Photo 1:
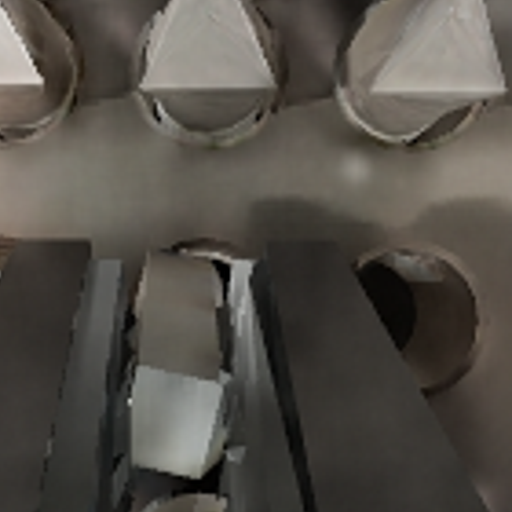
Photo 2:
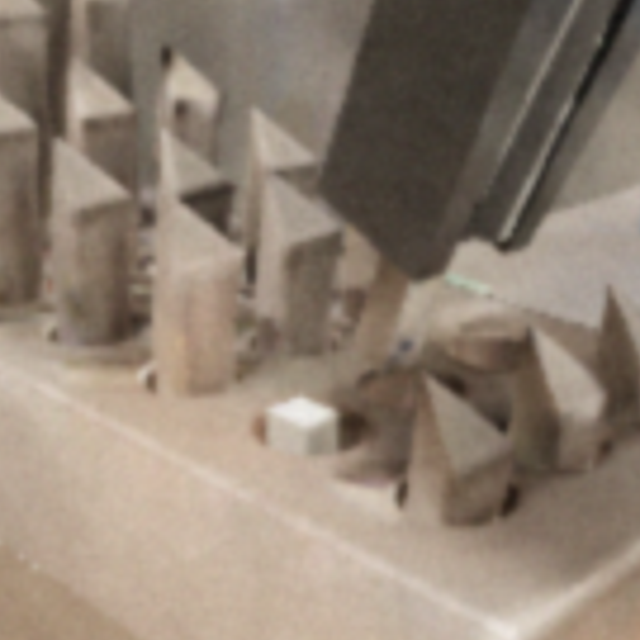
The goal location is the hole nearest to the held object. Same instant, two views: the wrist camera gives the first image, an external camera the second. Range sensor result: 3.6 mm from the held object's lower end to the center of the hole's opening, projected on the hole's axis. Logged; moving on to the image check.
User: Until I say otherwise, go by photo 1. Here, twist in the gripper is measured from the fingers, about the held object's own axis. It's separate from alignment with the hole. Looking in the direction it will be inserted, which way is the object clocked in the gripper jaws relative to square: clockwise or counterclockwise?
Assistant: Clockwise
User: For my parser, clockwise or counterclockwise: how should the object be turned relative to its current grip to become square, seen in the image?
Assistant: counterclockwise
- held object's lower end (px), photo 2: (386, 357)
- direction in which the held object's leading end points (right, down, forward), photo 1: [-0.02, -0.27, 0.96]
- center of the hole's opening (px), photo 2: (411, 386)
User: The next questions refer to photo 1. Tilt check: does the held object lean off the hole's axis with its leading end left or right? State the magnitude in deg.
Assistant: left, 1 degree
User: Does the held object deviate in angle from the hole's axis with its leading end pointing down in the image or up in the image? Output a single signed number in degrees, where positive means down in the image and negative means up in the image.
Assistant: -17
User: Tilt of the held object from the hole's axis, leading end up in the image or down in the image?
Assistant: up
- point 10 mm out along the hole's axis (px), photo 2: (415, 306)
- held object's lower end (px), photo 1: (177, 289)
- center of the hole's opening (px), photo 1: (203, 318)
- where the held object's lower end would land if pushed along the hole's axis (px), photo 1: (178, 290)
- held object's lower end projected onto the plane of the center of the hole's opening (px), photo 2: (385, 385)
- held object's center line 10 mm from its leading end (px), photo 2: (410, 286)
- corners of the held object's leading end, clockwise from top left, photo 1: (149, 245), (223, 262), (205, 332), (132, 316)
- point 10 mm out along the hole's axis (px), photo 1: (203, 320)
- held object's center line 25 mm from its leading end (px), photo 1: (177, 413)
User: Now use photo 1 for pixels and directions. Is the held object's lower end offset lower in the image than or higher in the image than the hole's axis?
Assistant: higher
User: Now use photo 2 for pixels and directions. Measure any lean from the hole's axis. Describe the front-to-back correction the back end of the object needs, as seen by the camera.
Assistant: Leaning away from the camera
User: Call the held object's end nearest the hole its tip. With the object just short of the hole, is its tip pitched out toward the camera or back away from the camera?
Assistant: Back away from the camera
